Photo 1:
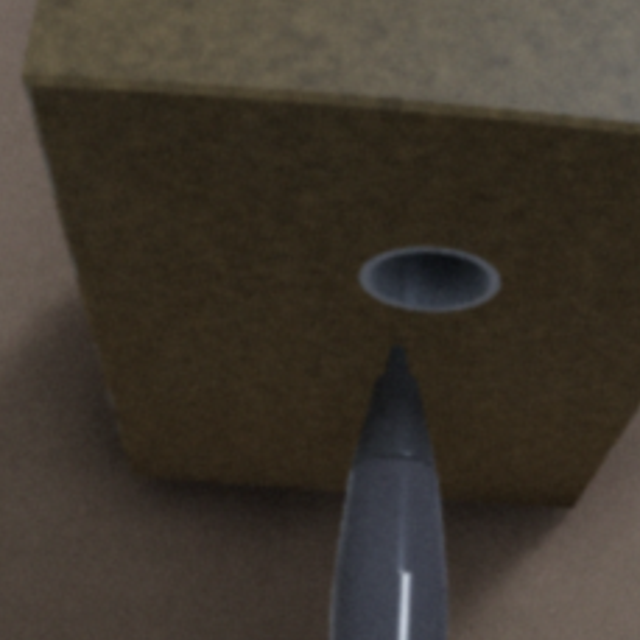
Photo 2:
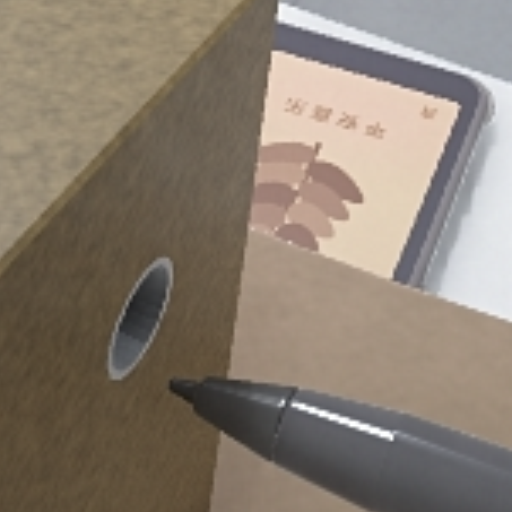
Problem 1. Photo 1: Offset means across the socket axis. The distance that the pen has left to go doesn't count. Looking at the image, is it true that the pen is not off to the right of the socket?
Yes
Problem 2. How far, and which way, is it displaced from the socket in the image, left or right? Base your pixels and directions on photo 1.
2 mm left
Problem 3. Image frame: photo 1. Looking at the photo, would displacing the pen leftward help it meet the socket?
No
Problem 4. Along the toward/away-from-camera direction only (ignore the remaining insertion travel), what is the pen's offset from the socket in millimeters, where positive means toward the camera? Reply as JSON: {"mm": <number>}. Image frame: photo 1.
{"mm": -4}
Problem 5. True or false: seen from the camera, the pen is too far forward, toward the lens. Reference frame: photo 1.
False
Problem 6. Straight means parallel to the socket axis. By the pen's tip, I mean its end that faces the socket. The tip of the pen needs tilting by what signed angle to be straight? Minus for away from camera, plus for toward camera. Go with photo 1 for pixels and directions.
+4°
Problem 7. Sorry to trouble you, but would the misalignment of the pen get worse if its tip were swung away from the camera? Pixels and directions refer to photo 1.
Yes
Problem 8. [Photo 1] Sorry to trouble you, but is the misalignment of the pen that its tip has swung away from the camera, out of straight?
Yes
